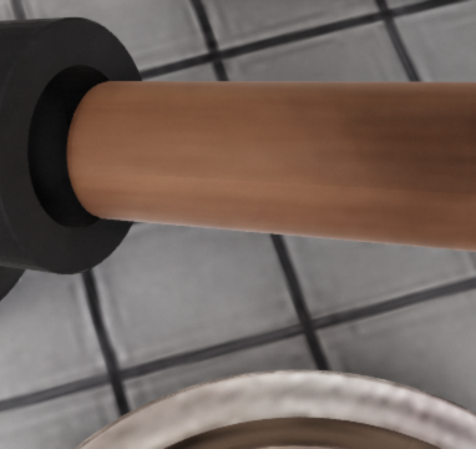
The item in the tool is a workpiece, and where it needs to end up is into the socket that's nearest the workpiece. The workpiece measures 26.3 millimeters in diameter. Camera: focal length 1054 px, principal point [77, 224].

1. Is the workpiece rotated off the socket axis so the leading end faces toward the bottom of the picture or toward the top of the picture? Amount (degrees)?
0°
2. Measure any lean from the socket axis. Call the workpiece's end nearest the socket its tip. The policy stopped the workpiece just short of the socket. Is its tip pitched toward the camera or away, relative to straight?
Its tip is pitched toward the camera.
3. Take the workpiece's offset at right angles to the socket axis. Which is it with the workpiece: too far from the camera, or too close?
Too far from the camera, 5 mm.
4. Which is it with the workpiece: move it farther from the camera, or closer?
Move it closer to the camera, 5 mm.
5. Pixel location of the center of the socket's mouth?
[81, 147]
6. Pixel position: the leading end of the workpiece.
[101, 149]
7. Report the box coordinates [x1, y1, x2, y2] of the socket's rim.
[27, 65, 128, 229]
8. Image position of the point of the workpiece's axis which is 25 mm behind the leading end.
[217, 155]
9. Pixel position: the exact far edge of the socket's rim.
[128, 149]
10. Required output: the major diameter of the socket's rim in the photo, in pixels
164
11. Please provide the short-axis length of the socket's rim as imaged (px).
100
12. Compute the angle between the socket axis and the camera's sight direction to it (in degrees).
52
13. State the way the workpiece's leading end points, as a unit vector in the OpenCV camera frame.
[-0.82, -0.08, 0.56]
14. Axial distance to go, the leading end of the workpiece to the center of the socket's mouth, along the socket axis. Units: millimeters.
1 mm
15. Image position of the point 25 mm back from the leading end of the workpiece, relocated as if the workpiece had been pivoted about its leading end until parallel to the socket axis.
[213, 155]
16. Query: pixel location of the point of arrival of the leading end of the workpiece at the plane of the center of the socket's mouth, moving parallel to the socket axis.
[95, 149]
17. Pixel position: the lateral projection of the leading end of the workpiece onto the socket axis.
[86, 147]
